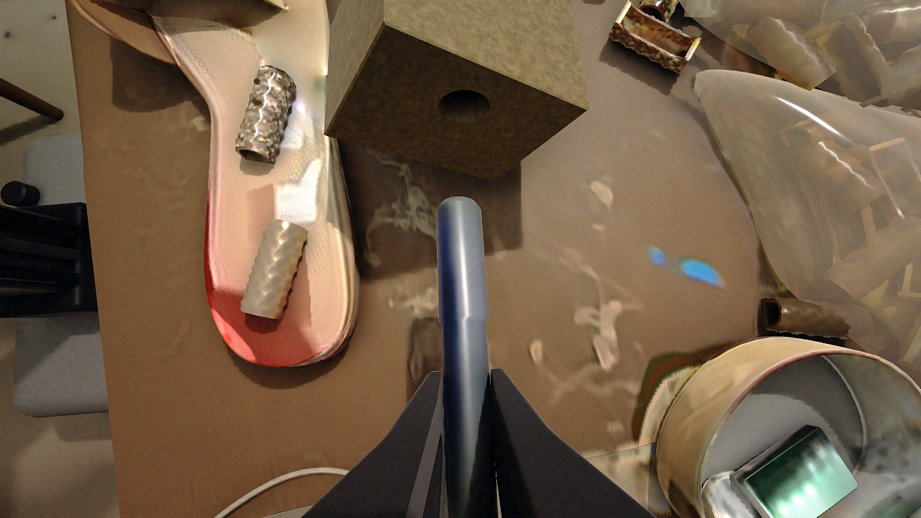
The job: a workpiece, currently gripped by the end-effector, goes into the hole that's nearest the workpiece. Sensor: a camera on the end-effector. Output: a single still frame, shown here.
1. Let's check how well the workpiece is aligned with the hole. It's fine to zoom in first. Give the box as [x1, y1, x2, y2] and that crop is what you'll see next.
[260, 60, 590, 390]
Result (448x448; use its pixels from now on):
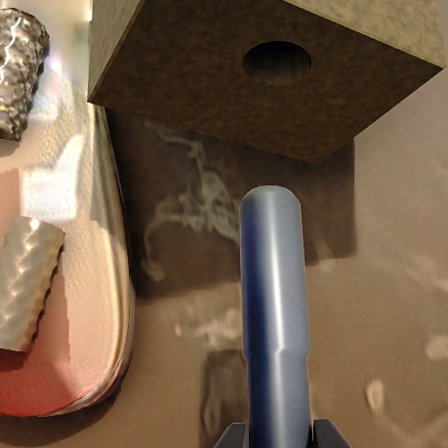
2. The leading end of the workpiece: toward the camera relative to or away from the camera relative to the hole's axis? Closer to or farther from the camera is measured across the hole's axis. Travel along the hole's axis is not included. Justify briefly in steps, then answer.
Leading end at x=269, y=195, hole at x=277, y=64
Gap along the axis ≈ 26.5 mm
Pushed straight in, it lands at x=263, y=90
Its miss has a component of 25.6 px away from the camera
Scale that way ≈ 2.84 px/mm
Offset = 25.6 / 2.84 = 9.0 mm
Answer: away
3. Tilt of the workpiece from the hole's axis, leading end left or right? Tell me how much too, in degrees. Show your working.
Leading end at x=269, y=195
30 mm back along its center line: x=275, y=332
If it were straight, that would be at x=276, y=333
The difference has a component of 0.8 px left
At about 5.08 px/mm, that's 0.8 / 5.08 = 0.2 mm
Its back end leans asin(0.2 / 30) = 0° that way
Answer: 0°
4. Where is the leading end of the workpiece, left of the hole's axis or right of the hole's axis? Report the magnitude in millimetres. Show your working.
Leading end at x=269, y=195, hole at x=277, y=64
Gap along the axis ≈ 26.5 mm
Pushed straight in, it lands at x=263, y=90
Its miss has a component of 14.6 px left
Scale that way ≈ 4.53 px/mm
Offset = 14.6 / 4.53 = 3.2 mm
Answer: left, 3.2 mm
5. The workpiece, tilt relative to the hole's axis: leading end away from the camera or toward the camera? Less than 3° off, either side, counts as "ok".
ok
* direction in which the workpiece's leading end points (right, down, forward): [-0.04, -0.94, 0.34]
